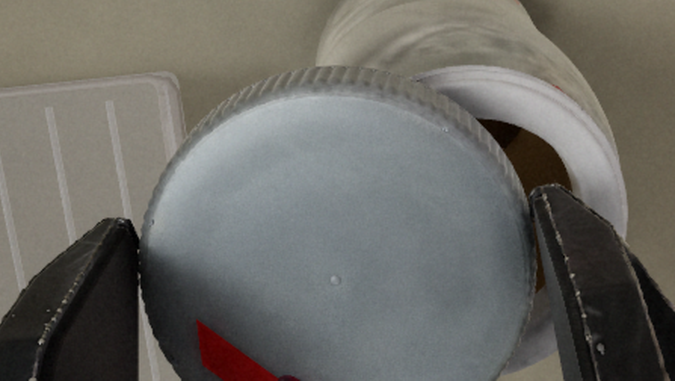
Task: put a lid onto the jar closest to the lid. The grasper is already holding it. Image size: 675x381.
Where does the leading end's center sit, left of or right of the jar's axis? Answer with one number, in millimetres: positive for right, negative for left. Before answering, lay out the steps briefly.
Leading end at (342, 252), jar at (469, 237)
Gap along the axis ≈ 4.3 mm
Pushed straight on, it lands at (343, 240)
Its miss has a component of 125.4 px left
Scale that way ≈ 7.33 px/mm
Offset = 125.4 / 7.33 = 17.1 mm
Final answer: -17.1
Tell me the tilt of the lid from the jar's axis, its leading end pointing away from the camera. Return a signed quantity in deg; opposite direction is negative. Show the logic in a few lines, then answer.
Leading end at (342, 252)
10 mm back along its center line: (335, 281)
If it were straight, that would be at (340, 281)
The difference has a component of 0.1 px closer to the camera
At about 7.54 px/mm, that's 0.1 / 7.54 = 0.0 mm
Its back end leans asin(0.0 / 10) = 0° that way
Final answer: 0
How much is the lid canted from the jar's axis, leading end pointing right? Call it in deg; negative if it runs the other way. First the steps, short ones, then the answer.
Leading end at (342, 252)
10 mm back along its center line: (335, 281)
If it were straight, that would be at (340, 281)
The difference has a component of 5.6 px left
At about 8.09 px/mm, that's 5.6 / 8.09 = 0.7 mm
Its back end leans asin(0.7 / 10) = 4° that way, so its leading end points right
Final answer: 4
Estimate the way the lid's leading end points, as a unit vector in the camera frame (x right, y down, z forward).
[0.01, -0.25, 0.97]
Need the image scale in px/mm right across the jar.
7.3
